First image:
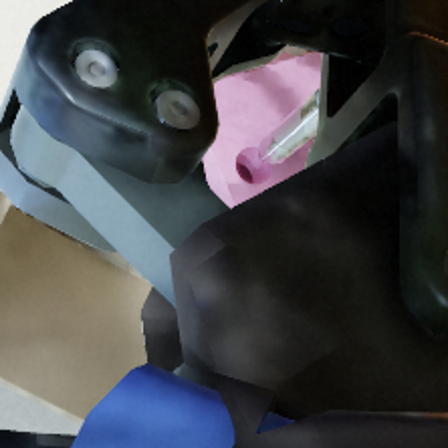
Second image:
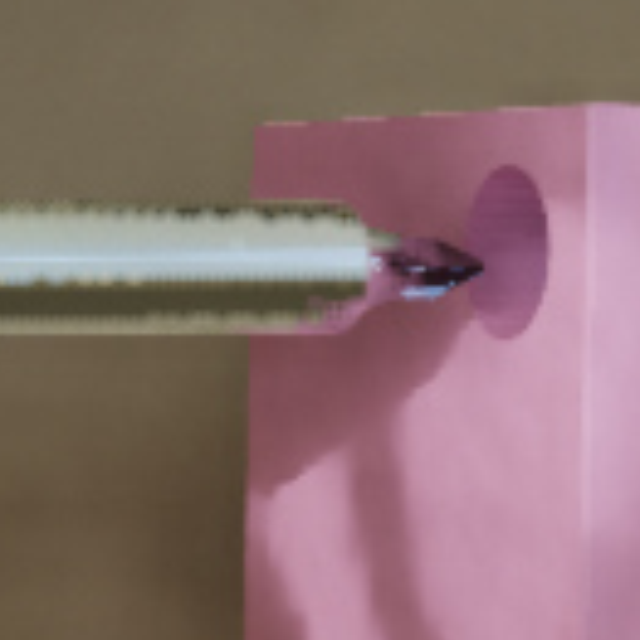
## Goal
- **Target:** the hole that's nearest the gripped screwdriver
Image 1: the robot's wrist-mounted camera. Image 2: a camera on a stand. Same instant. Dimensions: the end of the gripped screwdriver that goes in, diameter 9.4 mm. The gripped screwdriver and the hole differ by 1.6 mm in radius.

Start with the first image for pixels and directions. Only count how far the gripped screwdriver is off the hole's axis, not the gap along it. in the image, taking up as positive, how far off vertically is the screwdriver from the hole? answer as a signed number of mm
+2.2 mm
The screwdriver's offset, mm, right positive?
2.1 mm
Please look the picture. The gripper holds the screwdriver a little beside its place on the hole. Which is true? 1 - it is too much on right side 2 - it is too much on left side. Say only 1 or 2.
1
